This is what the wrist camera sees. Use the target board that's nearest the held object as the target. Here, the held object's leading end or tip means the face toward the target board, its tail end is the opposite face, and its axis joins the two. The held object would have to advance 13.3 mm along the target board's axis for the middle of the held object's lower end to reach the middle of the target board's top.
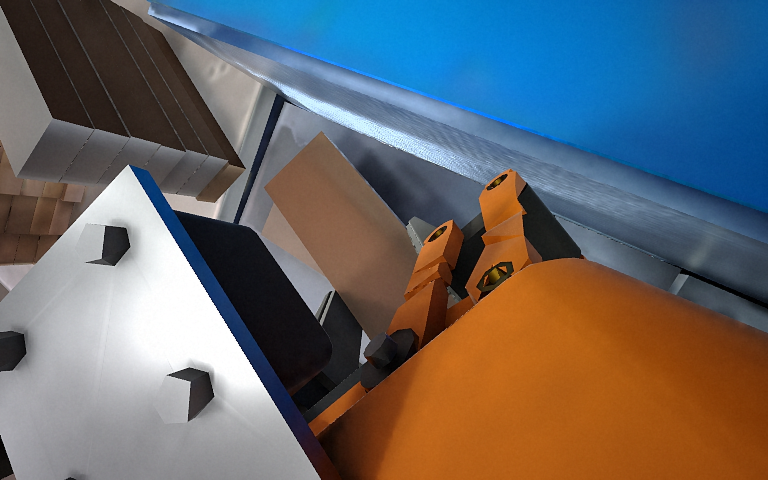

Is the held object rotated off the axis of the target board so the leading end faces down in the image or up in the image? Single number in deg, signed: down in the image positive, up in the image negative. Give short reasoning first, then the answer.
Leading end at (397, 284)
10 mm back along its center line: (392, 283)
If it were straight, that would be at (390, 287)
The difference has a component of 3.1 px up in the image
At about 2.1 px/mm, that's 3.1 / 2.1 = 1.5 mm
Its tail end leans asin(1.5 / 10) = 9° that way, so its leading end points down in the image
Answer: +9
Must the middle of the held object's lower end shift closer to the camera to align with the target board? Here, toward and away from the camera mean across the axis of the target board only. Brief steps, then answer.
Leading end at (397, 284), target board at (384, 270)
Gap along the axis ≈ 13.3 mm
Pushed straight on, it lands at (405, 281)
Its miss has a component of 17.3 px closer to the camera
Scale that way ≈ 1.69 px/mm
Offset = 17.3 / 1.69 = 10.2 mm
Answer: no
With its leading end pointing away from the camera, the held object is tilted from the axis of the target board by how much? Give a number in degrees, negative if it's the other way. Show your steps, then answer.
Leading end at (397, 284)
10 mm back along its center line: (392, 283)
If it were straight, that would be at (390, 287)
The difference has a component of 2.1 px closer to the camera
At about 1.93 px/mm, that's 2.1 / 1.93 = 1.1 mm
Its tail end leans asin(1.1 / 10) = 6° that way, so its leading end points farther from the camera
Answer: +6
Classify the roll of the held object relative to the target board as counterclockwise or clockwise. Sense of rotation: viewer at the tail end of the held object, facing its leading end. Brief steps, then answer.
Across its leading end, its midline runs from (365, 312) to (431, 255)
Matched to the target board, that would run from (375, 323) to (419, 246)
So it's rolled about 20° clockwise
Answer: clockwise
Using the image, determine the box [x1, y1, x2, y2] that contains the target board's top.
[260, 170, 562, 400]
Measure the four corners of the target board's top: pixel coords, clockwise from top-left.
(286, 170), (562, 321), (513, 400), (260, 234)
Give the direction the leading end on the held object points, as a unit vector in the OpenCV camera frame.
[0.31, 0.17, 0.93]
